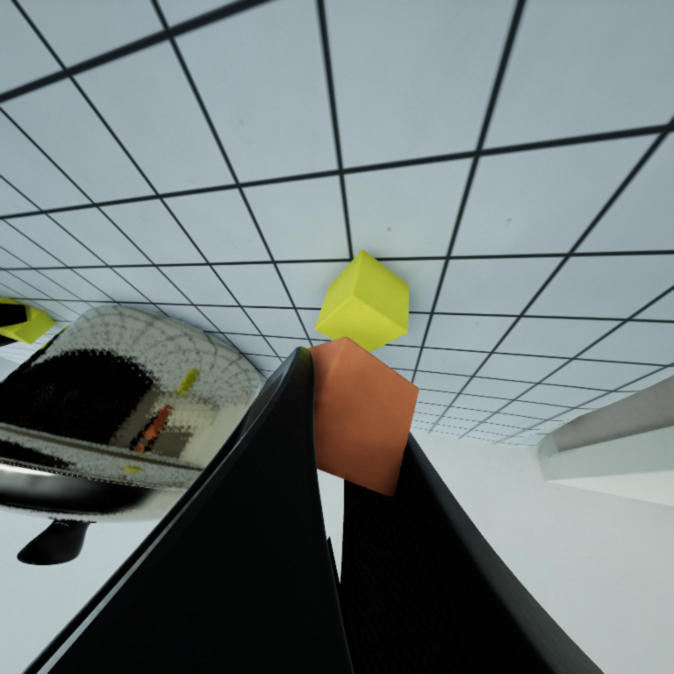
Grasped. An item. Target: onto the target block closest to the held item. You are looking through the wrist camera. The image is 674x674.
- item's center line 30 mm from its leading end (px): (323, 449)
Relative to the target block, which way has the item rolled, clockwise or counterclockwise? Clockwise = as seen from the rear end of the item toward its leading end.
clockwise
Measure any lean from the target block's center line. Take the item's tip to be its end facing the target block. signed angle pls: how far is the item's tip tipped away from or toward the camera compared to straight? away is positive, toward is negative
-8°
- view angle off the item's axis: 71°
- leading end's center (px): (355, 366)
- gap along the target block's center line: 26.1 mm
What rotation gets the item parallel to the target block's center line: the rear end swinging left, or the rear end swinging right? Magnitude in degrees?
right, 11°
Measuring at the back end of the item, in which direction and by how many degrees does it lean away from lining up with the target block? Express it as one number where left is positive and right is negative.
+11°
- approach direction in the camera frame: [0.20, -0.81, 0.56]
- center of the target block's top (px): (358, 331)
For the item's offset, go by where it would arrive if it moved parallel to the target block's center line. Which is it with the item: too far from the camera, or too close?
Too close to the camera, 13.0 mm.
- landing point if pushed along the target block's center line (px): (364, 315)
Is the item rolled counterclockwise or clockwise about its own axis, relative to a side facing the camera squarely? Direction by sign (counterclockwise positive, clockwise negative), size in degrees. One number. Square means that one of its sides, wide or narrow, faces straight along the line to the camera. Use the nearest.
-32
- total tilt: 13°
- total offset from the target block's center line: 13.1 mm
